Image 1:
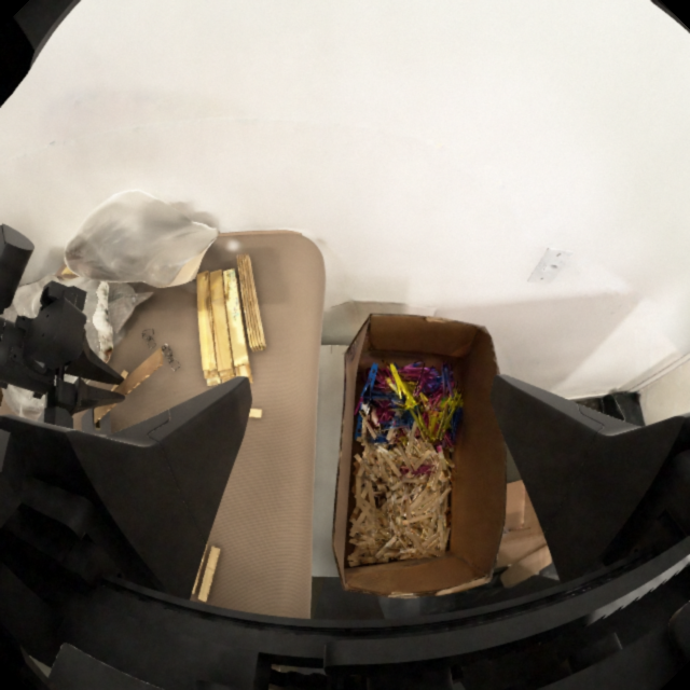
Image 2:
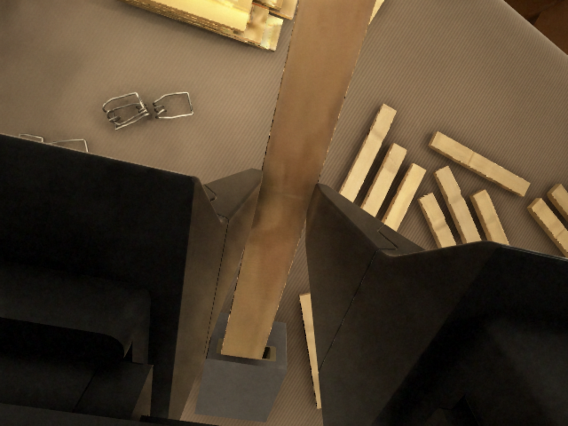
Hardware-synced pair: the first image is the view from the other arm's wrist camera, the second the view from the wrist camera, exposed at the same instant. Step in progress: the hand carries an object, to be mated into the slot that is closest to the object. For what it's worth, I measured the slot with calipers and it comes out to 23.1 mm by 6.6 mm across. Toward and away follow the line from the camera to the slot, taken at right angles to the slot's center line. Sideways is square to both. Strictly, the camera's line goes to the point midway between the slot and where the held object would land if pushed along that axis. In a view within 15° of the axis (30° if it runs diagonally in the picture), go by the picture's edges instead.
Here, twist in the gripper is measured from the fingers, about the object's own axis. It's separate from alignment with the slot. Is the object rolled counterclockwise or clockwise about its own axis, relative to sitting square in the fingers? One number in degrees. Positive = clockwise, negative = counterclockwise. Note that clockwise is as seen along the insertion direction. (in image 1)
-1

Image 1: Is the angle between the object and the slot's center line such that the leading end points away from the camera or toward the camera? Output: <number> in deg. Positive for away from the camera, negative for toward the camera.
-1

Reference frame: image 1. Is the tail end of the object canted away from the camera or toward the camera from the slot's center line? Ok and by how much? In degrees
Away, 1°

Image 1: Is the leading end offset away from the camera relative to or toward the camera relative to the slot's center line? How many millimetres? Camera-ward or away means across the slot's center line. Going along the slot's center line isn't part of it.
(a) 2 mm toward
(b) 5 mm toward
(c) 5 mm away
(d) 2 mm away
a
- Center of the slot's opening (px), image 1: (97, 419)
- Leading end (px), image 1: (94, 416)
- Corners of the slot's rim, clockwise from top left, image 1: (95, 411), (99, 411), (99, 428), (95, 427)
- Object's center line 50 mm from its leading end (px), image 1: (109, 401)
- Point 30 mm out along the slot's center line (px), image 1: (105, 411)
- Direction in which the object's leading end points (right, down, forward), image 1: [-0.84, 0.48, 0.24]
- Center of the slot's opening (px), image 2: (247, 349)
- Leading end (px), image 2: (241, 354)
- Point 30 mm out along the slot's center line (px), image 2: (260, 306)
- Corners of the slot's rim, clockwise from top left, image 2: (224, 340), (270, 347), (270, 359), (222, 352)
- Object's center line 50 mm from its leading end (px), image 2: (263, 272)
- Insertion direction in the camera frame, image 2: [-0.25, 0.85, 0.47]
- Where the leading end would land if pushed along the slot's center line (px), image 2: (240, 358)
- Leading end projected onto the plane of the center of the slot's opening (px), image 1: (94, 417)
